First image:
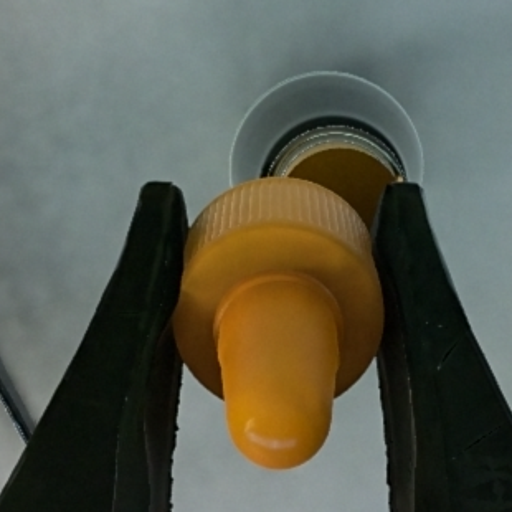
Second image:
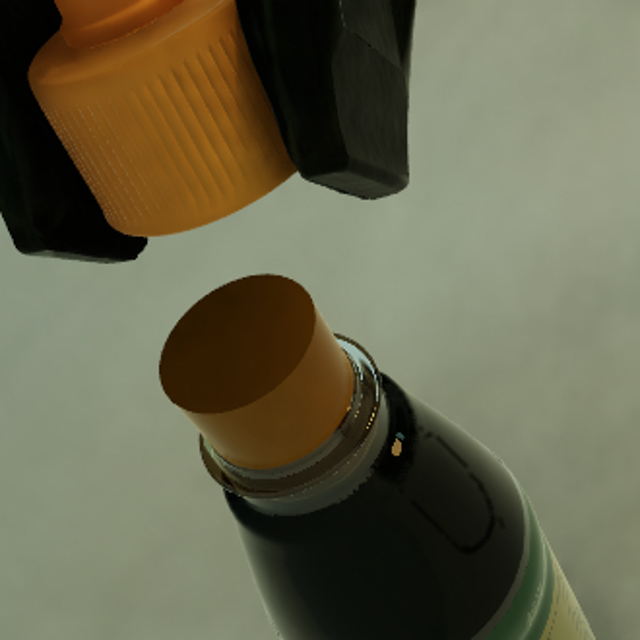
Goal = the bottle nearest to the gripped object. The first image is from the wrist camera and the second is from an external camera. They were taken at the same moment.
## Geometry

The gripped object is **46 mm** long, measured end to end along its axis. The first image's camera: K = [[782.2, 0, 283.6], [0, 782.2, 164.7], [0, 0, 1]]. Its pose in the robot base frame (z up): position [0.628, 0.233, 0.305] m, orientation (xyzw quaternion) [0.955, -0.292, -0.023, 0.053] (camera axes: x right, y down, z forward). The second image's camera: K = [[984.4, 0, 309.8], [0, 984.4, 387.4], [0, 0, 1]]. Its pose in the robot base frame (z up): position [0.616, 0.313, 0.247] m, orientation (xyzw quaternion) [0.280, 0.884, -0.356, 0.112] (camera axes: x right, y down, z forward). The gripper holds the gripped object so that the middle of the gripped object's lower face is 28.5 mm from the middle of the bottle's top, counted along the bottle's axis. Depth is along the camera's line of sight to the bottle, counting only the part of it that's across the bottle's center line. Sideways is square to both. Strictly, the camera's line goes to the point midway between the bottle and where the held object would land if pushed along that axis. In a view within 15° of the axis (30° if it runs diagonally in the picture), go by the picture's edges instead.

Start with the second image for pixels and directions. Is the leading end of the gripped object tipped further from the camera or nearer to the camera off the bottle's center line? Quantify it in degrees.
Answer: 9° nearer

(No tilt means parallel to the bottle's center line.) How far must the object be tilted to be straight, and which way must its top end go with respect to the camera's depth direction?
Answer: 9 degrees, top end toward the camera

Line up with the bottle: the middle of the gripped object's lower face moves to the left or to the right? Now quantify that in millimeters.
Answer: 12 mm left

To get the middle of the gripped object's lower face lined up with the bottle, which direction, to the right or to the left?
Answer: Left
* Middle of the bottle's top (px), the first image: (339, 211)
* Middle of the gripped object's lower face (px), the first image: (278, 268)
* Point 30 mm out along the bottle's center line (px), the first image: (350, 243)
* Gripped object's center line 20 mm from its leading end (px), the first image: (279, 327)
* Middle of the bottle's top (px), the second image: (235, 341)
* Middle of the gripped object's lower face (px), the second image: (220, 157)
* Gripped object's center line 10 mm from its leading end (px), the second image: (181, 85)
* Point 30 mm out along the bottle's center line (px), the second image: (126, 194)
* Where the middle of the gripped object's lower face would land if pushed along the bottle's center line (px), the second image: (312, 303)
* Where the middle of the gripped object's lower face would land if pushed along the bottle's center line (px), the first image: (281, 233)
